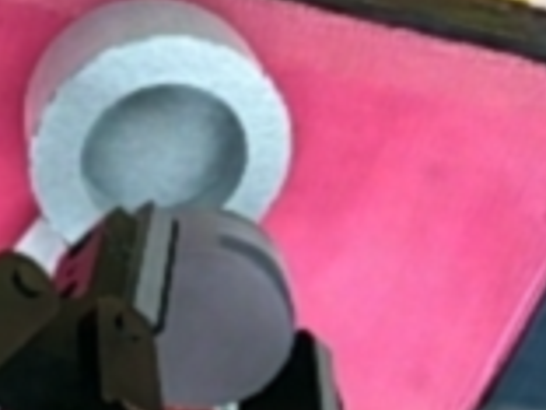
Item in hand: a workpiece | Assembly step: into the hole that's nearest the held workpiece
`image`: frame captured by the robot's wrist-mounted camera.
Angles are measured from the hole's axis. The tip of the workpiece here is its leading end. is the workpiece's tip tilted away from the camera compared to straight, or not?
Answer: yes
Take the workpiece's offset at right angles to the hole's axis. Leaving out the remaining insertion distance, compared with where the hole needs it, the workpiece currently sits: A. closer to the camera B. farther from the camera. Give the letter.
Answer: B
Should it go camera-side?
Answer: Yes.
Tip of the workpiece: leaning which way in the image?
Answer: Right
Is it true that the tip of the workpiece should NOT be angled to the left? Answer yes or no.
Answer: no
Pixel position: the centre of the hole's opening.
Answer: (166, 161)
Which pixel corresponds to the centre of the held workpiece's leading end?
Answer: (198, 285)
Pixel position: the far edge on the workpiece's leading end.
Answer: (222, 355)
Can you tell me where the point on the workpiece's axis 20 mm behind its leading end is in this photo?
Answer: (202, 335)
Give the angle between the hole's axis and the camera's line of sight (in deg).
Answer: 30 deg
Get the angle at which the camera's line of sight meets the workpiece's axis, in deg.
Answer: 30 deg
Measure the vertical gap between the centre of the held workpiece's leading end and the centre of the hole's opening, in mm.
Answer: 30.5 mm
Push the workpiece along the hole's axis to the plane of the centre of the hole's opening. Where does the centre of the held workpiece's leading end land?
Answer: (173, 213)
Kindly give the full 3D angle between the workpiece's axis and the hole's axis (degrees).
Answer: 12 deg
